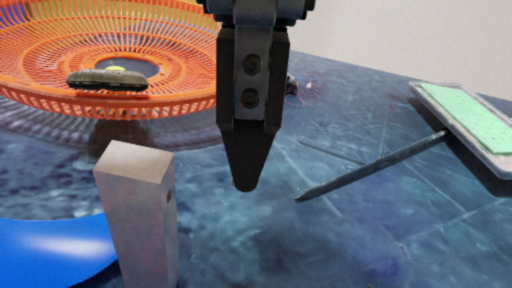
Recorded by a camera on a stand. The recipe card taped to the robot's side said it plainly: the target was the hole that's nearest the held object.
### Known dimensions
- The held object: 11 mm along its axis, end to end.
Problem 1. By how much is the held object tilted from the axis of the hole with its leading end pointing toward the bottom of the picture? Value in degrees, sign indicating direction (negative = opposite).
-2
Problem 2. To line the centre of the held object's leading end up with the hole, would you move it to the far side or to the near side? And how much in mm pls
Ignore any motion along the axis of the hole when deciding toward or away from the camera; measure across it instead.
1.8 mm to the far side
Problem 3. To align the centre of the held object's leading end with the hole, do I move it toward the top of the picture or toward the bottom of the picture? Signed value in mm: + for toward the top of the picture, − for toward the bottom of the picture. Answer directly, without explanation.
-10.6
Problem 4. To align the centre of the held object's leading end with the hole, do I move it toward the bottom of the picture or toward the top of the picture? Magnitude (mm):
10.6 mm down
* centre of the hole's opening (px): [169, 194]
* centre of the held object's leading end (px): [230, 178]
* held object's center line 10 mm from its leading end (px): [256, 184]
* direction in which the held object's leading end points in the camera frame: [-0.97, -0.23, 0.02]
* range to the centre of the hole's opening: 14.5 cm
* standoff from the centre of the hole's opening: 21.9 mm
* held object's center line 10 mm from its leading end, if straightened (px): [256, 184]
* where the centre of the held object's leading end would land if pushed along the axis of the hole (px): [175, 167]
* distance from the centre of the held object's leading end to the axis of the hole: 10.7 mm
